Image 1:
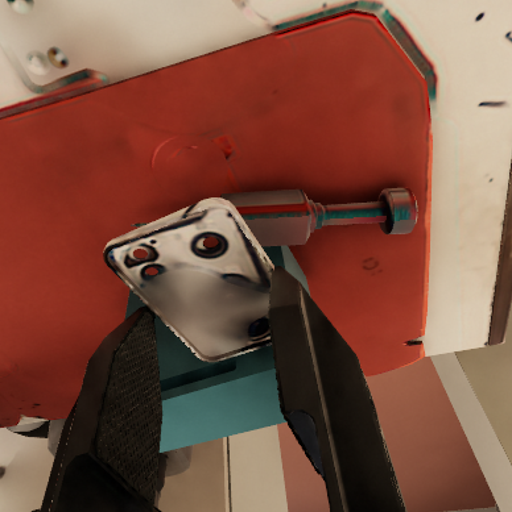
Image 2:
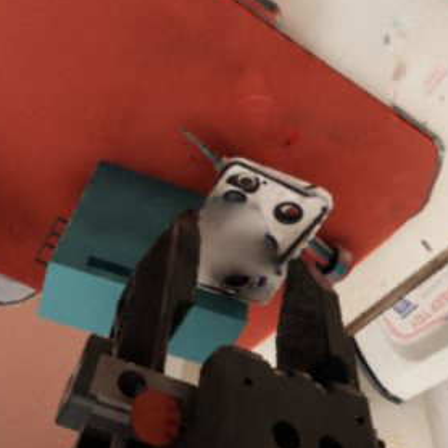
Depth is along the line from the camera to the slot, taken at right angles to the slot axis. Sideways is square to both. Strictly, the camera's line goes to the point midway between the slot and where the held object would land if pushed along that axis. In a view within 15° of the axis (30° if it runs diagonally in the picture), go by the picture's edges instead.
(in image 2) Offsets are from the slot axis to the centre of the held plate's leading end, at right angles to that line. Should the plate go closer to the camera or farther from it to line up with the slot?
Closer

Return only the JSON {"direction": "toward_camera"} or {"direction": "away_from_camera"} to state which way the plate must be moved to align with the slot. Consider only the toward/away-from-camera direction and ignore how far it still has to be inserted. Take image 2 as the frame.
{"direction": "toward_camera"}

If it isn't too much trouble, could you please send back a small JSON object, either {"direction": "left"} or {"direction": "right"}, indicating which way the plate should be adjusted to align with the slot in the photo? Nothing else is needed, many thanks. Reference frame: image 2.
{"direction": "left"}

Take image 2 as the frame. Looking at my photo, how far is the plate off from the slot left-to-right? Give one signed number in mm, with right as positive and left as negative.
+29 mm
